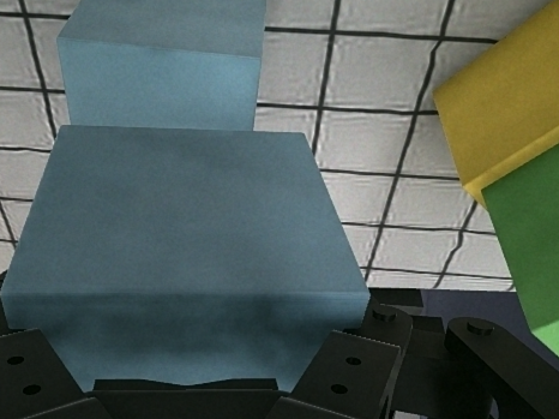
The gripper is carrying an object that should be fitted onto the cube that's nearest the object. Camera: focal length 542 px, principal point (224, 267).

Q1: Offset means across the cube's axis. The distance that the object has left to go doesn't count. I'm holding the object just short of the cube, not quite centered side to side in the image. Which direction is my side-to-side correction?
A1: Leftward.
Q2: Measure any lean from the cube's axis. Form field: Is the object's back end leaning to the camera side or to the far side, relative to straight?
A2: The back end leans 10° to the camera side.
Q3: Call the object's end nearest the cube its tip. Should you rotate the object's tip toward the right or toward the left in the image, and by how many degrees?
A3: Toward the right, 7°
